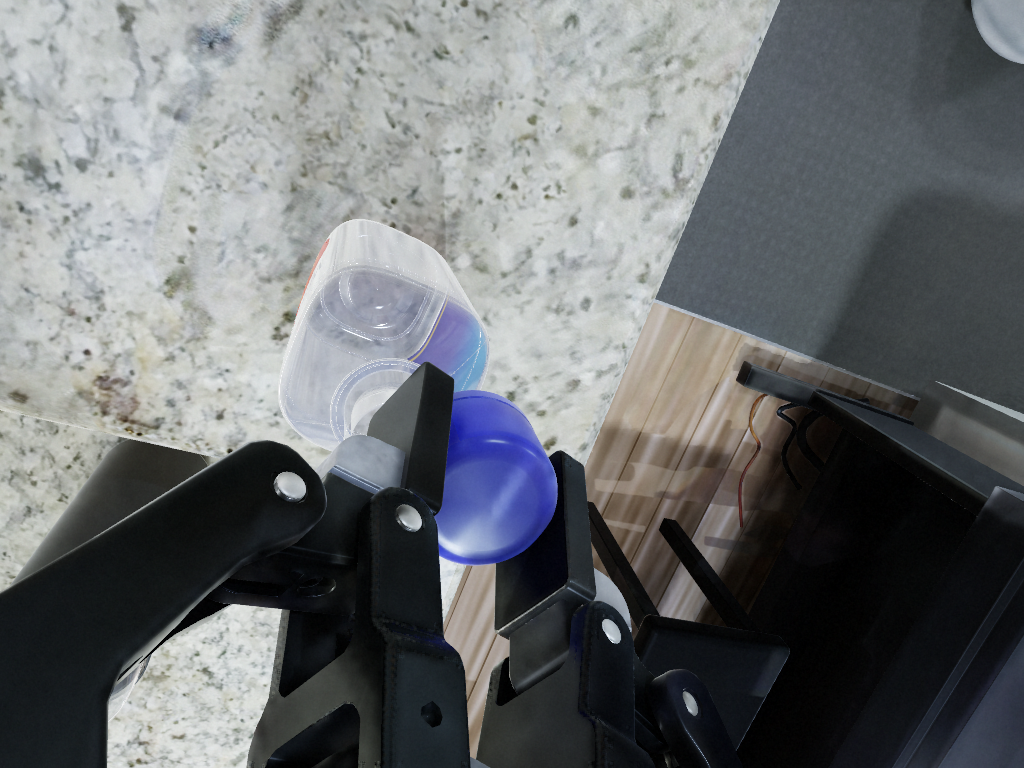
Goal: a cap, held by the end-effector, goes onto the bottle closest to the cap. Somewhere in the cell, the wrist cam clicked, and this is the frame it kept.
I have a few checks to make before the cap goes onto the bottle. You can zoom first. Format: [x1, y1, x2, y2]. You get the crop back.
[250, 240, 580, 570]
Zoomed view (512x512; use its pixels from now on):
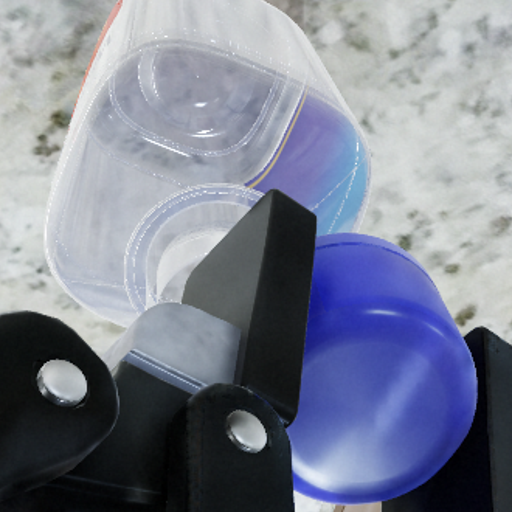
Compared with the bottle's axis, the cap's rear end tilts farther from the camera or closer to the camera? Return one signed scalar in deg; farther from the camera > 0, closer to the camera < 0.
0
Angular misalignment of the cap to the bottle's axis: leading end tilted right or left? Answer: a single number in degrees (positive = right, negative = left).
-1
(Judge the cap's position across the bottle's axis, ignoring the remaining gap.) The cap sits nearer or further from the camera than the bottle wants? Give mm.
Nearer, 6 mm.
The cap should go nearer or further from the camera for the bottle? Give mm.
Further, 6 mm.
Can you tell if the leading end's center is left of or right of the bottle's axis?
Right
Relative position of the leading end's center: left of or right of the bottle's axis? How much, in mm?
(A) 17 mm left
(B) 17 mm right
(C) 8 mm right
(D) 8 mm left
B
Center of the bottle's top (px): [223, 315]
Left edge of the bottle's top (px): [146, 332]
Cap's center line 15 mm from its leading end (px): [356, 381]
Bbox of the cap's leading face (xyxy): [232, 232, 441, 422]
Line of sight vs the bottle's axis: 26°
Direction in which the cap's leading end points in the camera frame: [-0.21, -0.35, 0.91]
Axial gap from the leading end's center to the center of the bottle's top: 25 mm
